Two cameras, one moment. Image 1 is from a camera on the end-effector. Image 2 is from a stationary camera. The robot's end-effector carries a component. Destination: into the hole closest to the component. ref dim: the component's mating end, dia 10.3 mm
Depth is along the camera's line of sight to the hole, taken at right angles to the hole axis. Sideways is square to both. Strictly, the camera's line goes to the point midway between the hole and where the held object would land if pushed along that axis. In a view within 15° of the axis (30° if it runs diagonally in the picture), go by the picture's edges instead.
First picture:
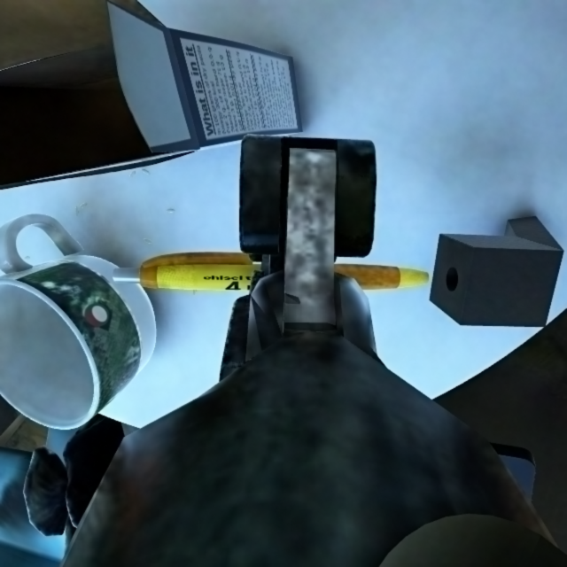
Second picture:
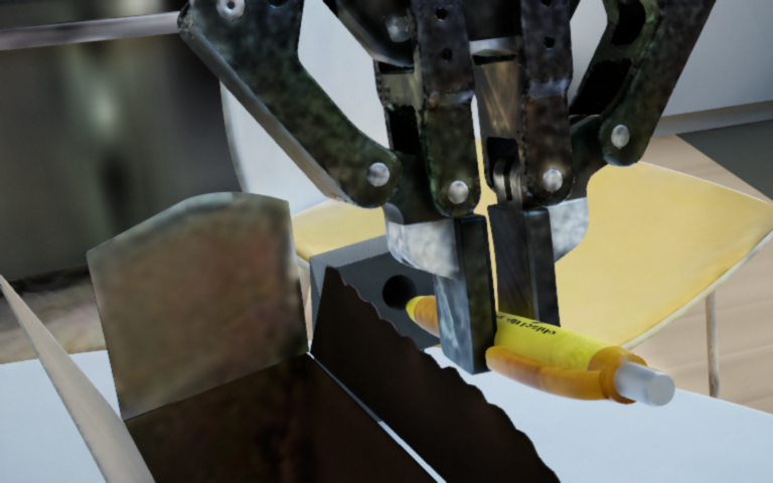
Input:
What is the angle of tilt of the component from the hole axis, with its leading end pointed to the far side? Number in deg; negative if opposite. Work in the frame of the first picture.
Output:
0.7
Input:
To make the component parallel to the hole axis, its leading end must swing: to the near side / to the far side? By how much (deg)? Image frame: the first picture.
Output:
0.7 deg to the near side
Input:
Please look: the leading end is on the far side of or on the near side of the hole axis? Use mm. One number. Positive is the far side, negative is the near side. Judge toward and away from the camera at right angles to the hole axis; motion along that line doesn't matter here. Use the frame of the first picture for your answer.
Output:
4
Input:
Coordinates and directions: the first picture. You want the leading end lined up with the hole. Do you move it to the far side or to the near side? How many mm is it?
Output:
4 mm to the near side
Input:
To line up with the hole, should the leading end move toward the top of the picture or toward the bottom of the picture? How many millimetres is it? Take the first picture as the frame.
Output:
0 mm
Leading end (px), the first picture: [427, 277]
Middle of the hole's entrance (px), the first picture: [451, 279]
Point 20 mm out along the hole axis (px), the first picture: [408, 277]
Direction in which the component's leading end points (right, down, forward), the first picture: [1.00, 0.00, 0.09]
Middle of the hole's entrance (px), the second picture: [399, 292]
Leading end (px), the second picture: [413, 307]
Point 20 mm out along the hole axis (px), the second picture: [419, 300]
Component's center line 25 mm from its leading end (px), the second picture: [442, 316]
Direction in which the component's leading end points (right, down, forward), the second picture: [-0.30, -0.05, 0.95]
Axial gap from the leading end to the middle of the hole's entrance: 10 mm
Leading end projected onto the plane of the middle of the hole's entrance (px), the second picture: [404, 303]
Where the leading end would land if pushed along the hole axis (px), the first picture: [448, 278]
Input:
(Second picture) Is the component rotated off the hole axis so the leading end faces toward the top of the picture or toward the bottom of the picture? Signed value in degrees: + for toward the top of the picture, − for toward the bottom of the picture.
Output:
-1.6
